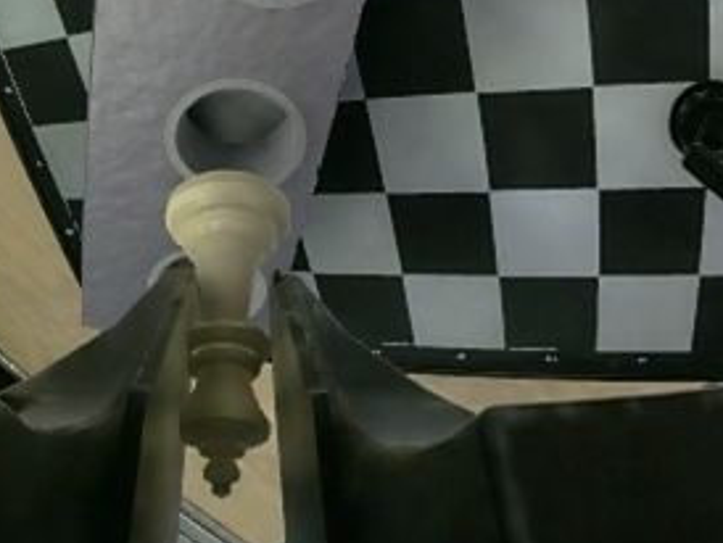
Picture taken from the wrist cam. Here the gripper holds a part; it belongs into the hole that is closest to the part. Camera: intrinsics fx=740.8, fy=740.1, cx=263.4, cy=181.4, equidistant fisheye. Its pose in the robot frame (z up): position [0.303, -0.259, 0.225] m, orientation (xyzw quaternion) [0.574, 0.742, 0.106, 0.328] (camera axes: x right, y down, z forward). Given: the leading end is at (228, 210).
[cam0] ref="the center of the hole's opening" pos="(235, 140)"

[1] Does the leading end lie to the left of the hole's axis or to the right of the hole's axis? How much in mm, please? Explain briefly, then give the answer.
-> Leading end at (228, 210), hole at (235, 140)
Gap along the axis ≈ 25.6 mm
Pushed straight in, it lands at (231, 141)
Its miss has a component of 4.0 px left
Scale that way ≈ 4.21 px/mm
Offset = 4.0 / 4.21 = 1.0 mm
=> 1.0 mm left
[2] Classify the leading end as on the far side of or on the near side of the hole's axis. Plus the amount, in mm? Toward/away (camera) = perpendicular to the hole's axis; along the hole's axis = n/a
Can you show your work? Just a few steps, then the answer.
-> Leading end at (228, 210), hole at (235, 140)
Gap along the axis ≈ 25.6 mm
Pushed straight in, it lands at (231, 141)
Its miss has a component of 1.1 px to the far side
Scale that way ≈ 3.45 px/mm
Offset = 1.1 / 3.45 = 0.3 mm
=> 0.3 mm to the far side
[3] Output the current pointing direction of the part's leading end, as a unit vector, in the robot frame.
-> [-0.18, -0.39, -0.90]
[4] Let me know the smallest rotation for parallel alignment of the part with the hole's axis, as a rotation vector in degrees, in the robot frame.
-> [1, -10, 4]
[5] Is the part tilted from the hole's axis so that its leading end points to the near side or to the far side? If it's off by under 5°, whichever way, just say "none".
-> near side
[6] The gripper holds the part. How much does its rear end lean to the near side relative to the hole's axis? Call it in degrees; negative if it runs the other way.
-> -10
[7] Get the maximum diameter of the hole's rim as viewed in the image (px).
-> 121
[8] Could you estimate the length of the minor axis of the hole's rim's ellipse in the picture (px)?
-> 99
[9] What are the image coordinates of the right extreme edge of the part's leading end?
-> (289, 212)
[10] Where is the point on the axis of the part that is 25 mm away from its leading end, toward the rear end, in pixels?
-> (225, 312)
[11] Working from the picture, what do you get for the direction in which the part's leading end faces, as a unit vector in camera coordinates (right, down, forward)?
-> [-0.01, -0.75, 0.67]
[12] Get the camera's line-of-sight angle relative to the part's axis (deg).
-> 51
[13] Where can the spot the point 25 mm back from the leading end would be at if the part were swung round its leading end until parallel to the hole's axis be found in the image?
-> (225, 297)
